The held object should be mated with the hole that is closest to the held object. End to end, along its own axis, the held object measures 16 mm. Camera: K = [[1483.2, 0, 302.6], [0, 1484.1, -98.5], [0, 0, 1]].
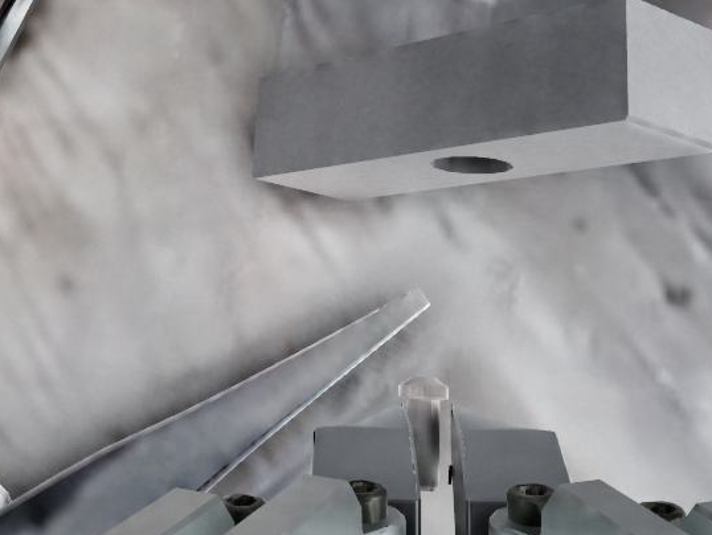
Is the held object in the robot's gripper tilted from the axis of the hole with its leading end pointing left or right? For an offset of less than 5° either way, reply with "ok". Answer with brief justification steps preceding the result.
Leading end at (423, 377)
10 mm back along its center line: (422, 448)
If it were straight, that would be at (421, 448)
The difference has a component of 1.6 px right
At about 6.77 px/mm, that's 1.6 / 6.77 = 0.2 mm
Its tail end leans asin(0.2 / 10) = 1° that way, so its leading end points left
Answer: ok
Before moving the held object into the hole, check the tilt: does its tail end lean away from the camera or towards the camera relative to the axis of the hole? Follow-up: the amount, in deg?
away, 1°
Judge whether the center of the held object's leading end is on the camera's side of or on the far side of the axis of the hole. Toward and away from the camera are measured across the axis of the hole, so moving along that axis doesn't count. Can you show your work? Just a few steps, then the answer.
Leading end at (423, 377), hole at (471, 165)
Gap along the axis ≈ 32.0 mm
Pushed straight in, it lands at (429, 166)
Its miss has a component of 3.3 px away from the camera
Scale that way ≈ 1.32 px/mm
Offset = 3.3 / 1.32 = 2.5 mm
Answer: far side
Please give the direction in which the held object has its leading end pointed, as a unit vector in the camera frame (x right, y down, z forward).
[0.04, -0.93, 0.36]
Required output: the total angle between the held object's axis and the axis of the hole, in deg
2°
